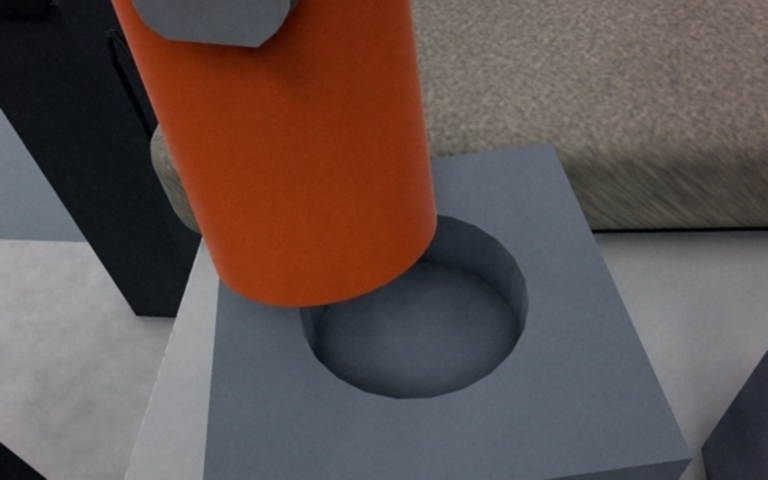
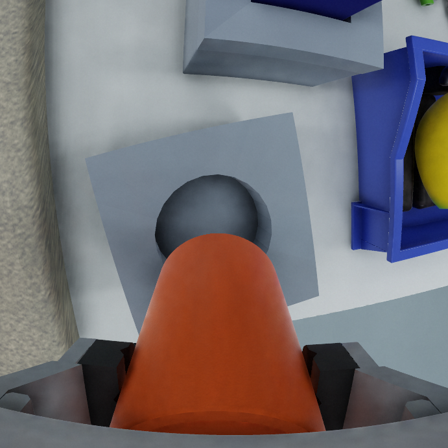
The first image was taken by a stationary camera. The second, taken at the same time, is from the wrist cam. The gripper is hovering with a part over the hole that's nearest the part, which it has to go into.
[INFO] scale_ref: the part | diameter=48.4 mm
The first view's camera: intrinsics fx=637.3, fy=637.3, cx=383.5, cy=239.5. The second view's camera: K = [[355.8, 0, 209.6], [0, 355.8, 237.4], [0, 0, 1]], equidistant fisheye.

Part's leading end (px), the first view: [325, 233]
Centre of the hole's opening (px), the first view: [412, 295]
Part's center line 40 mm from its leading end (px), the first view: [280, 53]
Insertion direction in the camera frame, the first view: [0.09, 0.66, 0.74]
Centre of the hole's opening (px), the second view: [215, 234]
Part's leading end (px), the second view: [218, 289]
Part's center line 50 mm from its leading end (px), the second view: [217, 371]
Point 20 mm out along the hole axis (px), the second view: [225, 247]
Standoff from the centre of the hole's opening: 18.2 mm
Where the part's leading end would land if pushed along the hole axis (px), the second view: [209, 273]
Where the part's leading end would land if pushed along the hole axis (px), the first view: [337, 284]

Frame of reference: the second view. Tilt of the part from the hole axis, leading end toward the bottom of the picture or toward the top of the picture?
Up

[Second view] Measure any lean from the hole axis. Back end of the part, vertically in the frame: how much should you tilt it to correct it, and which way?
5°, up

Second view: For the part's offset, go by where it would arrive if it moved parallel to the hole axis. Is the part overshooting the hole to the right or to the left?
left

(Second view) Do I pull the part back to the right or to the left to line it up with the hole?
right

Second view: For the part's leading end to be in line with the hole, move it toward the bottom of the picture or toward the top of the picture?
Up

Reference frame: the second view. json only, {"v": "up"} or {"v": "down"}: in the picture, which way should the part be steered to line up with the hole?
{"v": "up"}

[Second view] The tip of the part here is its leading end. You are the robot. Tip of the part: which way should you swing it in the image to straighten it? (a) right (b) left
b

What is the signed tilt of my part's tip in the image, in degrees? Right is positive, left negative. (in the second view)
12°
